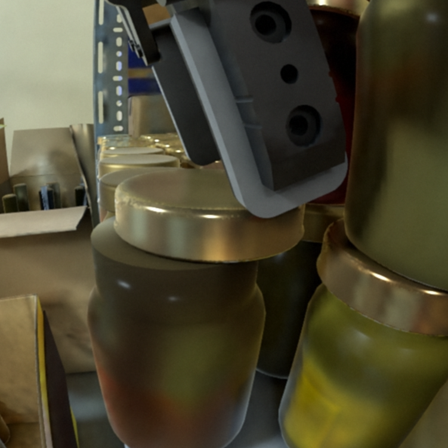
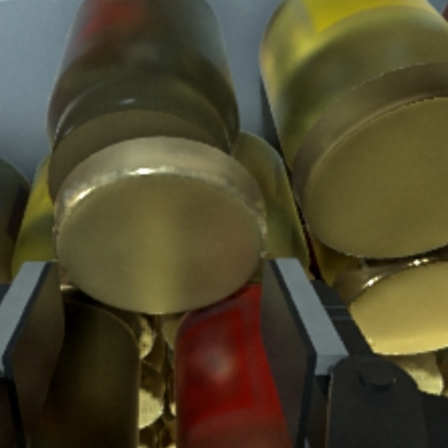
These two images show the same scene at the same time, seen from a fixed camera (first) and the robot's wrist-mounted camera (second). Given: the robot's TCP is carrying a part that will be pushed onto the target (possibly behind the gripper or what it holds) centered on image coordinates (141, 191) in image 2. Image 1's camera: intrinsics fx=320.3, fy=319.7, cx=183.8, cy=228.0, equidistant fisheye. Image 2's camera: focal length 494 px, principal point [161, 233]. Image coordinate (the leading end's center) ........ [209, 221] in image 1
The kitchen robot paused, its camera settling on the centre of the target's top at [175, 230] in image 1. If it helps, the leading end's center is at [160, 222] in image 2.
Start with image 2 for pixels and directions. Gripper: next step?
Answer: Move the part 4.6 mm to the left and 9.5 mm toward the viewer. Then guide it straight on.
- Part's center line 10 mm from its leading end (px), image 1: [210, 185]
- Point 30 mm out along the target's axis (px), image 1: [176, 109]
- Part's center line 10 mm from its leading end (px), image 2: [160, 252]
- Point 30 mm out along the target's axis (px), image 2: [137, 295]
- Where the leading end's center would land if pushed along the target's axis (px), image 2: [160, 220]
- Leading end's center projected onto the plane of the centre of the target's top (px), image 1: [209, 223]
